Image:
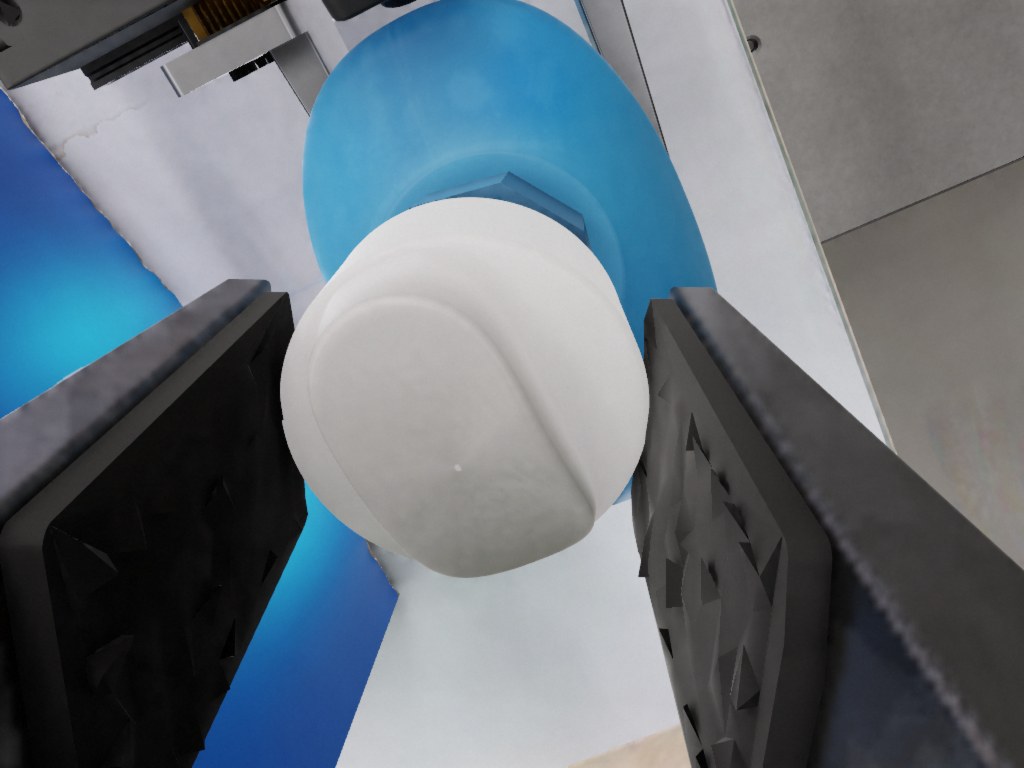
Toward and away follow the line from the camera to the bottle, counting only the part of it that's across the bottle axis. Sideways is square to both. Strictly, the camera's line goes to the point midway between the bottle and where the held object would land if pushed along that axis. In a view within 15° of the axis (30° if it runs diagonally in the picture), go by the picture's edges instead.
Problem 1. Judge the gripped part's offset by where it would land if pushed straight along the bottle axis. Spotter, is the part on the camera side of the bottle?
No

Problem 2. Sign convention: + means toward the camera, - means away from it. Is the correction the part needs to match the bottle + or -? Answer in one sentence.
The correction is +.

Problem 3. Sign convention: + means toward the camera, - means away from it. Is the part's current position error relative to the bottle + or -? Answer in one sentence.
The error is -.

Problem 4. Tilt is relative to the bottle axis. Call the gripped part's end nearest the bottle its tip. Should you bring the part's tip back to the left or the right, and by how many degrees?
The right, 5°

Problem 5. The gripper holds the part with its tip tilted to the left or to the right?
The tip is tilted to the left.

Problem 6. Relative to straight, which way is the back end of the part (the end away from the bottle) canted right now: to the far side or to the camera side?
Far side

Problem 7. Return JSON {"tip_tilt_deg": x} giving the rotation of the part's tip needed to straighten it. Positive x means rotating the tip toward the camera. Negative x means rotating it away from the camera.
{"tip_tilt_deg": -4}

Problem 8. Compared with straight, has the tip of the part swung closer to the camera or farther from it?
closer
